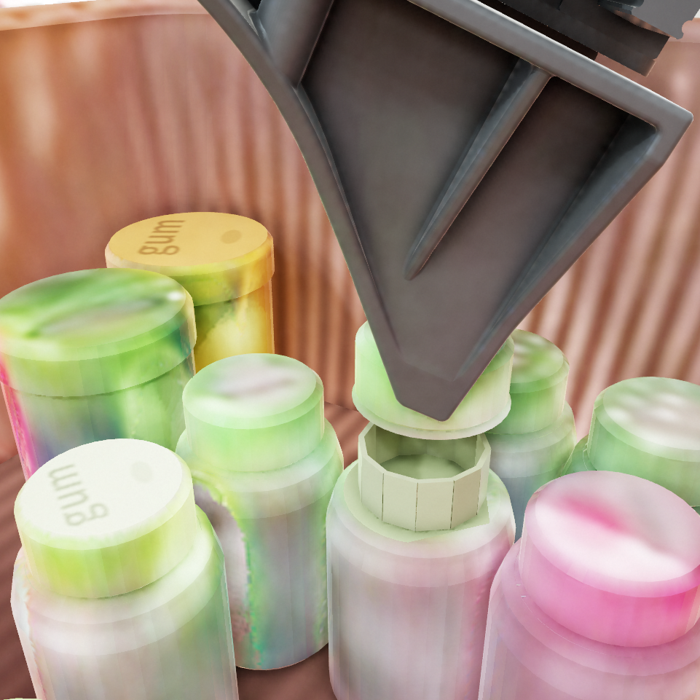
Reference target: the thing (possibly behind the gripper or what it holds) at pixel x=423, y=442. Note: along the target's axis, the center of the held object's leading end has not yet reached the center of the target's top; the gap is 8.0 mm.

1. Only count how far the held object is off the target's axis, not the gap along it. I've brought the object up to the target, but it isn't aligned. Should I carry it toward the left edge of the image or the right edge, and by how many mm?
The left edge, 1.1 mm
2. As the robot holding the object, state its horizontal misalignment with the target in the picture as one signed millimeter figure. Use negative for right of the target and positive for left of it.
-1.1 mm
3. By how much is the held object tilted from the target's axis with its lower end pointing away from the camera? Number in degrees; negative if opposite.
0
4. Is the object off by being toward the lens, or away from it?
Away from the lens, 9.2 mm.
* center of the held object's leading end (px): (430, 394)
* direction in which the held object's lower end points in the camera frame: [0.00, 0.88, 0.47]
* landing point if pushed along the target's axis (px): (429, 421)
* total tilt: 0°
